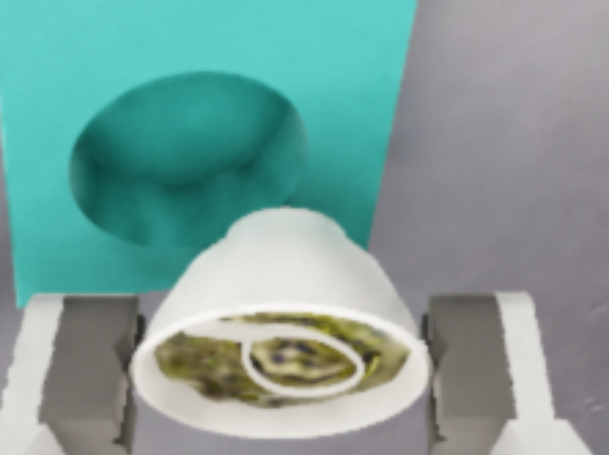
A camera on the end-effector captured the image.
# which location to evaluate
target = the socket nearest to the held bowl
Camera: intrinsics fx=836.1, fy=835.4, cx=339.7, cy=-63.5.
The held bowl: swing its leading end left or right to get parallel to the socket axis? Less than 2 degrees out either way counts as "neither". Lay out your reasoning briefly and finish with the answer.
Leading end at (286, 241)
20 mm back along its center line: (282, 368)
If it were straight, that would be at (312, 353)
The difference has a component of 31.3 px left
At about 7.06 px/mm, that's 31.3 / 7.06 = 4.4 mm
Its rear end leans asin(4.4 / 20) = 13° that way, so its leading end points right
Answer: Left
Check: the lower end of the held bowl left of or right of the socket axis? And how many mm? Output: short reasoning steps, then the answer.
Leading end at (286, 241), socket at (192, 165)
Gap along the axis ≈ 19.5 mm
Pushed straight in, it lands at (266, 155)
Its miss has a component of 74.2 px right
Scale that way ≈ 5.64 px/mm
Offset = 74.2 / 5.64 = 13.2 mm
Answer: Right, 13.2 mm
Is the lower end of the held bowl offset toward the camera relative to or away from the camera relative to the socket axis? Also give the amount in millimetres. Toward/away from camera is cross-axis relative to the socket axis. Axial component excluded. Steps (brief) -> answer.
Leading end at (286, 241), socket at (192, 165)
Gap along the axis ≈ 19.5 mm
Pushed straight in, it lands at (266, 155)
Its miss has a component of 6.8 px away from the camera
Scale that way ≈ 4.01 px/mm
Offset = 6.8 / 4.01 = 1.7 mm
Answer: Away, 1.7 mm
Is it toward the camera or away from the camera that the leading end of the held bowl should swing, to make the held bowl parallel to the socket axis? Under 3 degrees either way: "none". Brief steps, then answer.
If it were straight, the held bowl would be seen about 51° from end-on
It's seen about 59° from end-on
Its rear end leans 59 - 51 = 8° away from the camera, so its leading end points toward the camera
Answer: Away
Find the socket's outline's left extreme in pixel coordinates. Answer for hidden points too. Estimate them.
(71, 192)
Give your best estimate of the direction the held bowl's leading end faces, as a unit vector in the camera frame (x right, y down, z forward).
[-0.02, -0.64, 0.77]
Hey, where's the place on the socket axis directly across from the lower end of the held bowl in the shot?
(204, 254)
